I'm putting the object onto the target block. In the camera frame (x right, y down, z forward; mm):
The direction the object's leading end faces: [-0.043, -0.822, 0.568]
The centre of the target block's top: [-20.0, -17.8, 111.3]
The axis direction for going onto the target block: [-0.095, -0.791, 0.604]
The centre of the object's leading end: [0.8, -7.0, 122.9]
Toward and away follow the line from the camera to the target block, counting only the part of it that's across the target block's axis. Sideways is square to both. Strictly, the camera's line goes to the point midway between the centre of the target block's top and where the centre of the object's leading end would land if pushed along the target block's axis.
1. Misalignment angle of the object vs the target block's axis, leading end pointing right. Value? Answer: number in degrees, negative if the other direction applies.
3
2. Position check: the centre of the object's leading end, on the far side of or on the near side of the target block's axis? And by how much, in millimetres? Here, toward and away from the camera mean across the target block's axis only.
Far side, 15 mm
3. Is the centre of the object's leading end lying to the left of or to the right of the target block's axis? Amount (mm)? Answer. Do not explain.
Right, 21 mm
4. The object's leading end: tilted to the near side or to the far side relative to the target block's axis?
Near side
